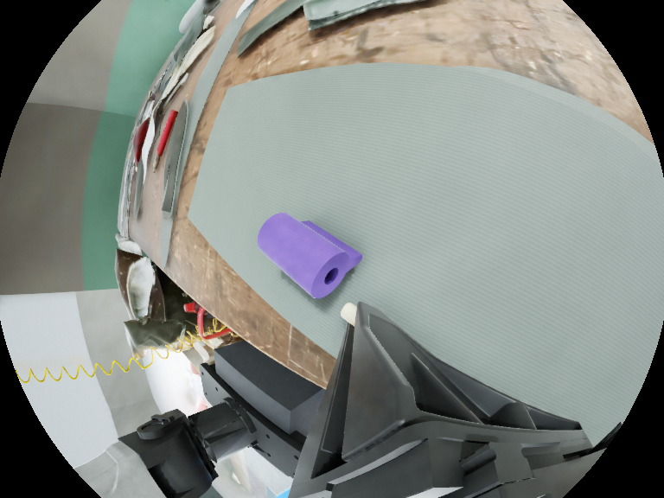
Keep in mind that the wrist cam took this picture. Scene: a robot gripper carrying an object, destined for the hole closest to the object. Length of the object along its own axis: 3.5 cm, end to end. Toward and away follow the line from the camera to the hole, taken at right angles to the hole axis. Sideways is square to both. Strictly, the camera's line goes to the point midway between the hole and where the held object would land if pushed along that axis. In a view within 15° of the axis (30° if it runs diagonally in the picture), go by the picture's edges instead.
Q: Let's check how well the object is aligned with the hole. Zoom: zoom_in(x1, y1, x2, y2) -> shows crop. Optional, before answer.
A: zoom_in(280, 240, 380, 340)
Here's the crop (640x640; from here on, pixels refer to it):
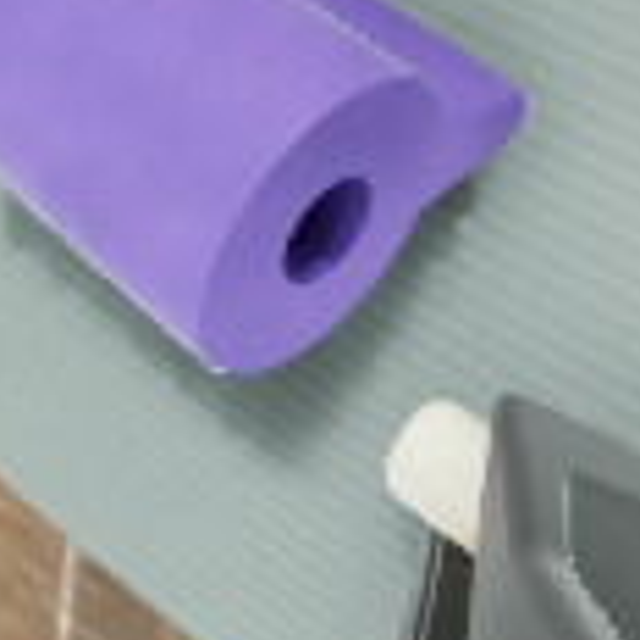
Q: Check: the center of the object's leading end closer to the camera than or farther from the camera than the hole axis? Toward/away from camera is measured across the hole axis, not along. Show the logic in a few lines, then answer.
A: Leading end at (409, 434), hole at (328, 231)
Gap along the axis ≈ 13.0 mm
Pushed straight in, it lands at (285, 333)
Its miss has a component of 29.1 px farther from the camera
Scale that way ≈ 5.49 px/mm
Offset = 29.1 / 5.49 = 5.3 mm
Answer: Farther
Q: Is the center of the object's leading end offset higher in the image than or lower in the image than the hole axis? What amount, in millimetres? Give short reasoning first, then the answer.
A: Leading end at (409, 434), hole at (328, 231)
Gap along the axis ≈ 13.0 mm
Pushed straight in, it lands at (285, 333)
Its miss has a component of 107.3 px down in the image
Scale that way ≈ 13.16 px/mm
Offset = 107.3 / 13.16 = 8.2 mm
Answer: Lower, 8.2 mm
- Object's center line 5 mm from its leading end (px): (460, 474)
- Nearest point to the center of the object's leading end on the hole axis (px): (460, 331)
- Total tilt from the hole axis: 1°
